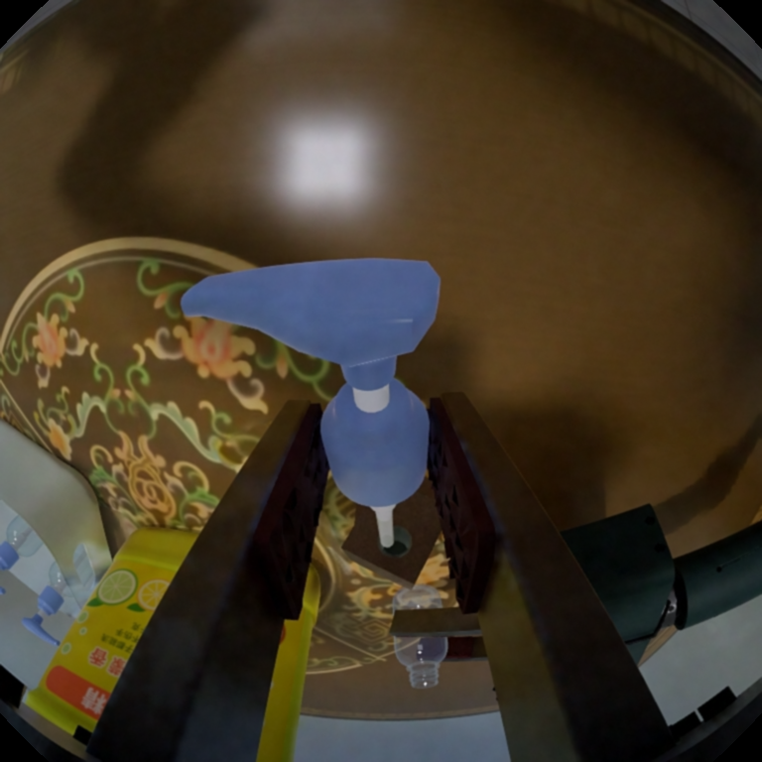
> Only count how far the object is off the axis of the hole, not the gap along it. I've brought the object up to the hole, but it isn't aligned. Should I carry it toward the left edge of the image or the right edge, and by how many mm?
The right edge, 2.7 mm
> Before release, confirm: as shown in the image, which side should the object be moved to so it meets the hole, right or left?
Right
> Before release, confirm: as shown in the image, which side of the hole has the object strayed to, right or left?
Left
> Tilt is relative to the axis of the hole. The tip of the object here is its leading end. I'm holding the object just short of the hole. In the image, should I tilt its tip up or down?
Up
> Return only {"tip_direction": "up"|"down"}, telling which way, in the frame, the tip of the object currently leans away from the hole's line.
{"tip_direction": "down"}
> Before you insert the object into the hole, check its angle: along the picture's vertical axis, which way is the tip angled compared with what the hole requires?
Down
